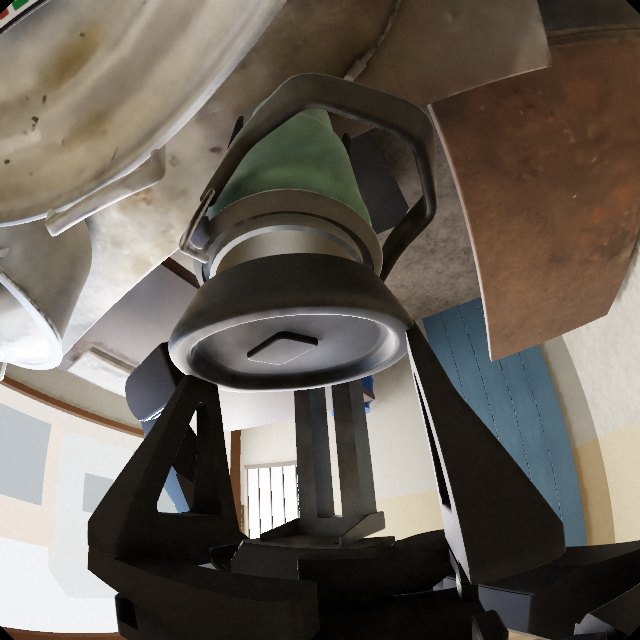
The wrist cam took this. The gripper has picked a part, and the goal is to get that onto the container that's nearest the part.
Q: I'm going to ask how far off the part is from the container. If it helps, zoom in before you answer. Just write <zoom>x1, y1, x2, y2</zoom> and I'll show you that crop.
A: <zoom>90, 80, 410, 400</zoom>
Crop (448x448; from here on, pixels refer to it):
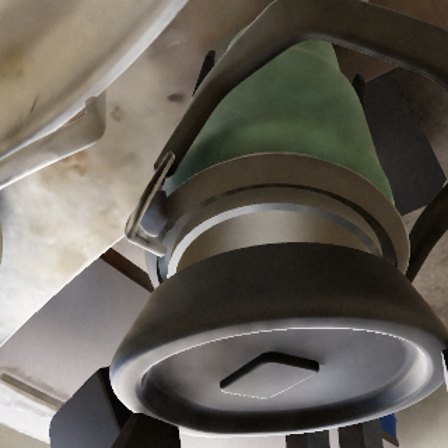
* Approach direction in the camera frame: [-0.07, -0.83, 0.55]
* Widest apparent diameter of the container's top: 219 px
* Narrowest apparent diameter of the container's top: 144 px
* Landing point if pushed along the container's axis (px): (275, 275)
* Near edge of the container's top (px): (277, 202)
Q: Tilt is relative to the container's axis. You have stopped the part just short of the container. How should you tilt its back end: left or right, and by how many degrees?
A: Left, 3°
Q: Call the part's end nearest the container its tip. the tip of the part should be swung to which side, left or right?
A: right
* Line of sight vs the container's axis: 50°
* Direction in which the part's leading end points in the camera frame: [-0.11, -0.89, 0.43]
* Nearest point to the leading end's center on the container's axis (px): (277, 344)
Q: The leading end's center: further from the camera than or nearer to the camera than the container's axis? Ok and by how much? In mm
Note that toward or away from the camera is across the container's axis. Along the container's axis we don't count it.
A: 7 mm nearer
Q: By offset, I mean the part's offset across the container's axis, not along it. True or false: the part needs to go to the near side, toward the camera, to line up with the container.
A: False
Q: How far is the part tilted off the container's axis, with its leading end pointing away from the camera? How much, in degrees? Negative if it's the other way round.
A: -7
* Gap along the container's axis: 20 mm
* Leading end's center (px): (275, 330)
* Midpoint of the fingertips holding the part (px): (287, 379)
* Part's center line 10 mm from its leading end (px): (278, 364)
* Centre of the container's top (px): (276, 290)
